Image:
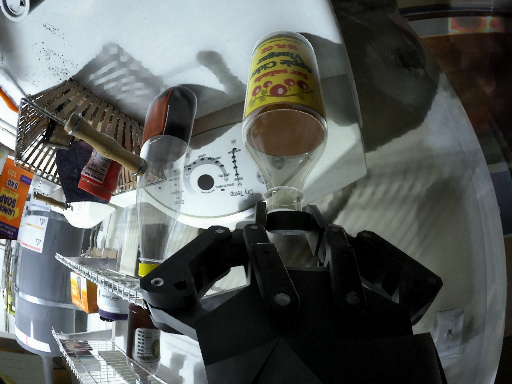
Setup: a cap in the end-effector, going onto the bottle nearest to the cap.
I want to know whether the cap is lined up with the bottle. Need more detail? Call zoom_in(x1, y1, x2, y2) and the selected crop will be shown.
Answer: zoom_in(230, 180, 330, 280)
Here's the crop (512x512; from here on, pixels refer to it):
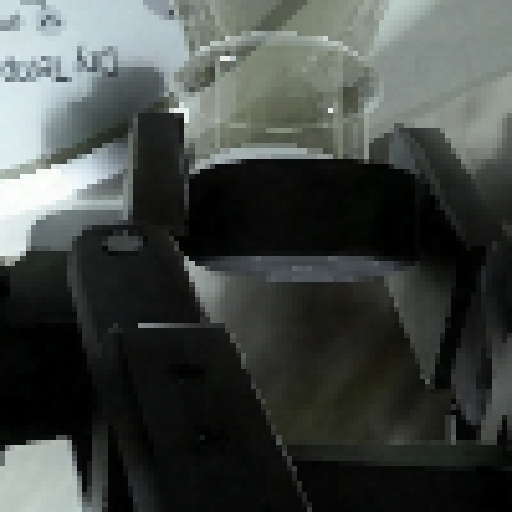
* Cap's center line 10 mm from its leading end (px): [303, 255]

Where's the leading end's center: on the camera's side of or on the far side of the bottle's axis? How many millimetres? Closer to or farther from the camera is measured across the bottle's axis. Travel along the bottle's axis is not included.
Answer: Can't tell exactly from this view: somewhere between 6.0 mm to the camera's side and 5.0 mm to the far side. I'd look again from closer, or from another side.
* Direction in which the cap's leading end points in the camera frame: [0.05, -0.95, 0.29]

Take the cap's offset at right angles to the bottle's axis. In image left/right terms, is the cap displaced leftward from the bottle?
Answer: No
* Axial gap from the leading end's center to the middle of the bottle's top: 1.5 mm
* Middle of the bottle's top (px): [275, 174]

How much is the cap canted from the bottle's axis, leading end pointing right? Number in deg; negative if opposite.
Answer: 0

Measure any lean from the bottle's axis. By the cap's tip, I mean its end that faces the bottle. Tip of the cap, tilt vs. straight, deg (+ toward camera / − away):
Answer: 4°

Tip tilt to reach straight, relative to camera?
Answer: 4° away from the camera.
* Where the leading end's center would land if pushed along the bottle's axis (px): [304, 169]
